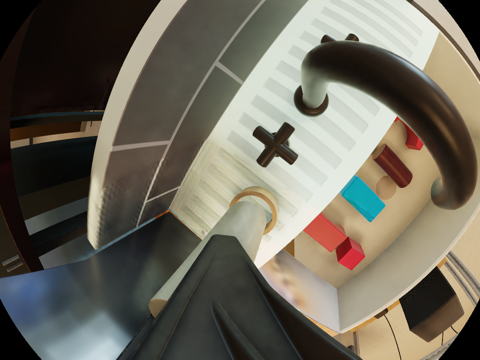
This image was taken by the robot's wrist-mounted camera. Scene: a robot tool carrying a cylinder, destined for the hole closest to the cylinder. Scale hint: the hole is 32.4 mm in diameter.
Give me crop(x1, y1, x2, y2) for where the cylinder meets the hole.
crop(220, 160, 320, 260)
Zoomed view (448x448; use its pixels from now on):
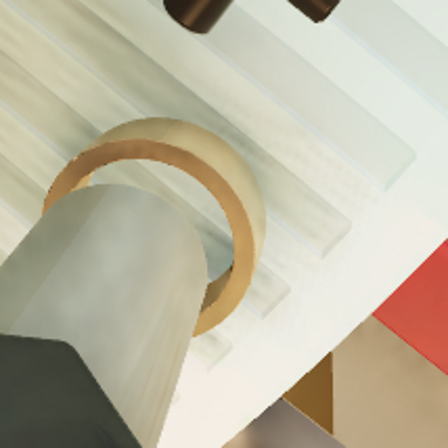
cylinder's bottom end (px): (117, 267)
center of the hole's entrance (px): (144, 246)
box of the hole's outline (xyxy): [59, 160, 233, 326]
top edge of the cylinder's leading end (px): (118, 183)
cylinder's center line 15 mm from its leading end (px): (92, 313)
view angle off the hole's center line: 28 degrees
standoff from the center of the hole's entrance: 17 mm
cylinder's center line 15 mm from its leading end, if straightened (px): (86, 310)
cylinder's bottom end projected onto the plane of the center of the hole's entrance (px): (146, 227)

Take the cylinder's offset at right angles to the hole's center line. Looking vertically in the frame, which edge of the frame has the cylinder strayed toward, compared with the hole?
The top edge

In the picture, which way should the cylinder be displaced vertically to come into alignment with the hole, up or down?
Down

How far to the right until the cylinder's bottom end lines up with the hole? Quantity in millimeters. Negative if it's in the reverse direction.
0

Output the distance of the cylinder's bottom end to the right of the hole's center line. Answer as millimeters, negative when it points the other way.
0

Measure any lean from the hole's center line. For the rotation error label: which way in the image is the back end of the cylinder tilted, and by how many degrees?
Right, 4°

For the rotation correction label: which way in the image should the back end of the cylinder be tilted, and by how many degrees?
Left, 4°
